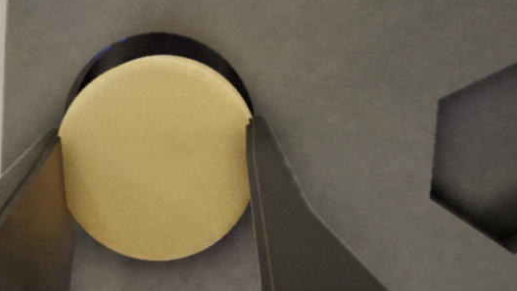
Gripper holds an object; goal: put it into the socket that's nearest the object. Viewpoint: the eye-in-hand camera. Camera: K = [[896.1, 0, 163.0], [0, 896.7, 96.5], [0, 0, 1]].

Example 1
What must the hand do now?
Shift the object 1.1 mm left and 3.1 mm up in the image. Then push it straight in.
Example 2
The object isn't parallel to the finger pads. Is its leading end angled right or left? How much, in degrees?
0 degrees
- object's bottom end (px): [163, 148]
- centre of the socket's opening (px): [157, 129]
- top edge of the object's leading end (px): [163, 54]
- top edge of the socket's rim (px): [157, 32]
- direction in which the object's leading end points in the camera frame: [0.11, -0.09, 0.99]
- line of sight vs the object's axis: 11 degrees
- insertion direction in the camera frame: [0.11, -0.10, 0.99]
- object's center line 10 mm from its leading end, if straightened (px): [156, 158]
